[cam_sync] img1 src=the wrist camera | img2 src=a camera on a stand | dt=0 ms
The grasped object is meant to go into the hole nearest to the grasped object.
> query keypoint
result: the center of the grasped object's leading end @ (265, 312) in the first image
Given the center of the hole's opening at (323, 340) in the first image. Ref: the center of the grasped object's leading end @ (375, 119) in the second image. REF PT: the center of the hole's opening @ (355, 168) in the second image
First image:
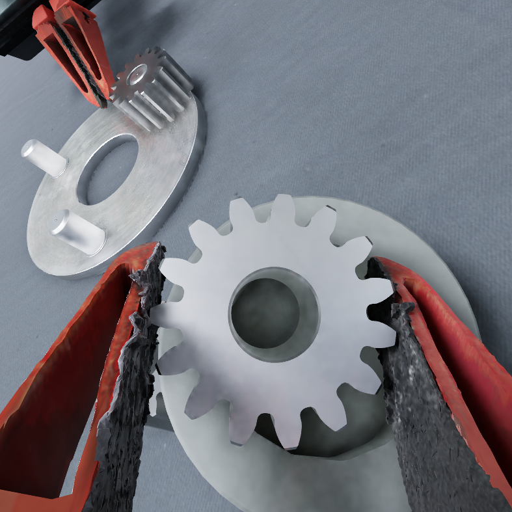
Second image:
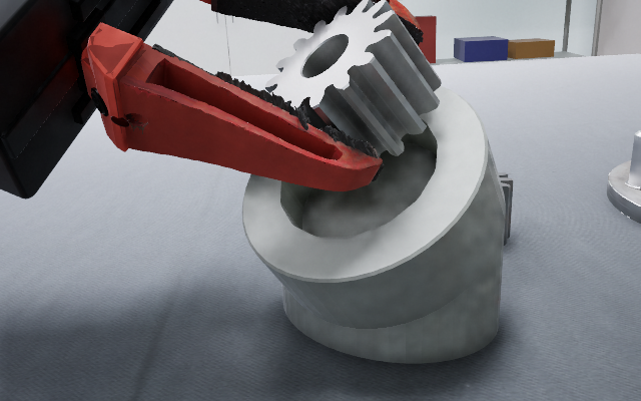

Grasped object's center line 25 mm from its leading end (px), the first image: (274, 313)
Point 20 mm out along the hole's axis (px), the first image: (340, 322)
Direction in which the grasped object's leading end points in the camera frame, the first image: [-0.05, 0.22, 0.97]
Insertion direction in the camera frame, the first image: [-0.05, 0.44, 0.90]
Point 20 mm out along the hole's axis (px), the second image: (327, 119)
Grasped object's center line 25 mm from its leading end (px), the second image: (324, 56)
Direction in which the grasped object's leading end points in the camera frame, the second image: [0.59, 0.58, 0.56]
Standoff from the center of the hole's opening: 5.5 mm
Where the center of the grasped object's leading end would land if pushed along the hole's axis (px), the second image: (381, 132)
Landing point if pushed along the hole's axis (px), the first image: (264, 318)
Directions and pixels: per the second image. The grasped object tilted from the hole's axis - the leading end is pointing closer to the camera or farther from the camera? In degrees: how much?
Closer, 7 deg
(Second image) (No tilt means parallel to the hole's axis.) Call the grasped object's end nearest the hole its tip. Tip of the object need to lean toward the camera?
No
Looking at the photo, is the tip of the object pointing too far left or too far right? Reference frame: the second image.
It's pointing too far right.
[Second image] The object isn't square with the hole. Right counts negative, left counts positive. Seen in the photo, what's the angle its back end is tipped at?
11°
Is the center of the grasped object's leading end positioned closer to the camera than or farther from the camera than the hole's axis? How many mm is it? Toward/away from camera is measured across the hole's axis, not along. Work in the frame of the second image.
Farther, 8.4 mm
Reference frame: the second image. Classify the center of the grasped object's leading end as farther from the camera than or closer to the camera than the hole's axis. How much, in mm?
Farther, 8.4 mm
